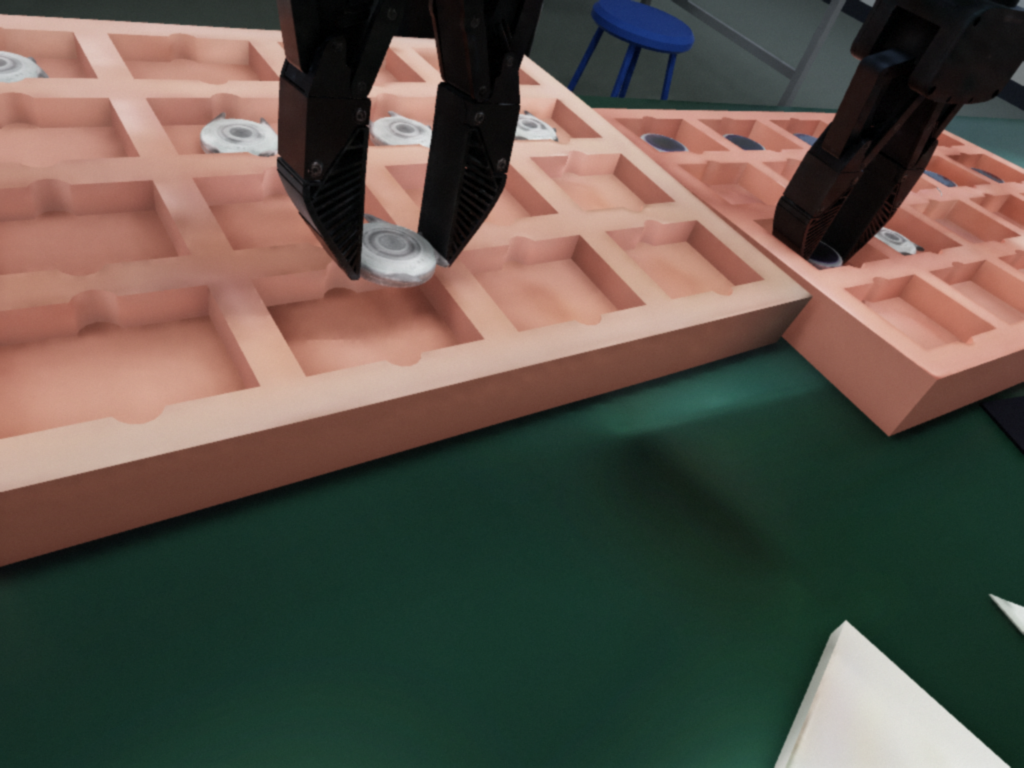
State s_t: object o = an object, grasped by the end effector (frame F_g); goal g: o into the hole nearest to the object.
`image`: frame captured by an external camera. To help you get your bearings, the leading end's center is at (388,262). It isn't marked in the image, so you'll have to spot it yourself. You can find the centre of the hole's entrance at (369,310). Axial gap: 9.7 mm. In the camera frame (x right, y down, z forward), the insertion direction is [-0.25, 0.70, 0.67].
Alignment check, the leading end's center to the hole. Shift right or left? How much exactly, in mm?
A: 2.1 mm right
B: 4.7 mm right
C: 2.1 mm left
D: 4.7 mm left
D
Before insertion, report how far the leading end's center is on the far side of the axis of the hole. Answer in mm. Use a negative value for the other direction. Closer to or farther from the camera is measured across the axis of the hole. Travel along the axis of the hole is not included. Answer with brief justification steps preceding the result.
Leading end at (388,262), hole at (369,310)
Gap along the axis ≈ 9.7 mm
Pushed straight in, it lands at (385,279)
Its miss has a component of 33.1 px away from the camera
Scale that way ≈ 1.38 px/mm
Offset = 33.1 / 1.38 = 24.0 mm
=> 24.0
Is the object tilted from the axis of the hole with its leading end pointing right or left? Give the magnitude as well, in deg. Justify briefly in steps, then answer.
Leading end at (388,262)
10 mm back along its center line: (391,243)
If it were straight, that would be at (390,243)
The difference has a component of 0.8 px right
At about 2.33 px/mm, that's 0.8 / 2.33 = 0.3 mm
Its top leans asin(0.3 / 10) = 2° that way, so its leading end points left
=> 2° left
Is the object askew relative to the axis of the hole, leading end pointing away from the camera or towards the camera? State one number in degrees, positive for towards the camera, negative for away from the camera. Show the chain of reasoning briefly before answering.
If it were straight, the object would be seen about 55° from end-on
It's seen about 57° from end-on
Its top leans 57 - 55 = 2° away from the camera, so its leading end points towards the camera
=> 2
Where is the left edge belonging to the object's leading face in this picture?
(340,252)
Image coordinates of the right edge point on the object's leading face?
(433,271)
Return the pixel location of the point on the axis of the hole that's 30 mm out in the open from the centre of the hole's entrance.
(377,252)
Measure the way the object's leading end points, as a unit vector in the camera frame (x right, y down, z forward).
[-0.28, 0.72, 0.63]
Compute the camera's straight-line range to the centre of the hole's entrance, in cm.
30.7 cm
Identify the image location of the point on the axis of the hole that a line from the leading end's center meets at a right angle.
(372,292)
